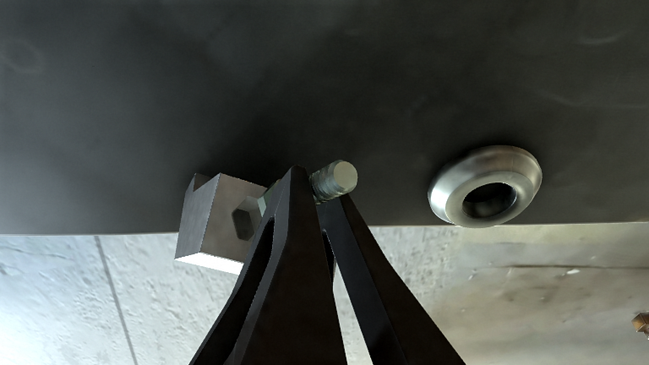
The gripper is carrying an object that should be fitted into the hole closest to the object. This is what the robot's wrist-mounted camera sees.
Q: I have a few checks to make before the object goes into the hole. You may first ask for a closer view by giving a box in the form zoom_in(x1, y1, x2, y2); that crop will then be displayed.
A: zoom_in(190, 120, 390, 320)
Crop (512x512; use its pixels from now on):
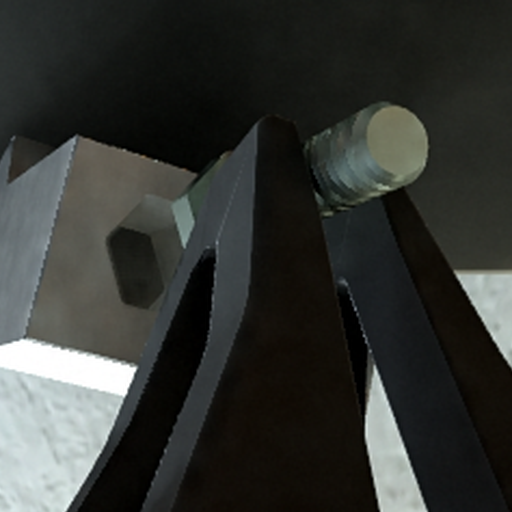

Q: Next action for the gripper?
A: Tilt the object's rear end 2 degrees toward the bottom of the picture, pivoting on its leading end. Move the object 1.3 mm toward the bottom of the picture and 3.9 mm toward the viewer. Then guide it straight in.

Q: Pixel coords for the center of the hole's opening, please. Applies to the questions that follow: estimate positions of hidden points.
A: x=165, y=256

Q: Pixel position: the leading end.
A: x=227, y=222

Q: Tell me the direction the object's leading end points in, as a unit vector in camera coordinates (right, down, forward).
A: [-0.45, 0.22, 0.86]

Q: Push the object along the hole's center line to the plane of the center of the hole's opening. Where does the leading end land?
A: x=188, y=237

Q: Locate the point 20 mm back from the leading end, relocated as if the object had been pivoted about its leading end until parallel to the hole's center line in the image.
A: x=297, y=196

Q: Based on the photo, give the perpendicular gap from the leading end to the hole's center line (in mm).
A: 4.1
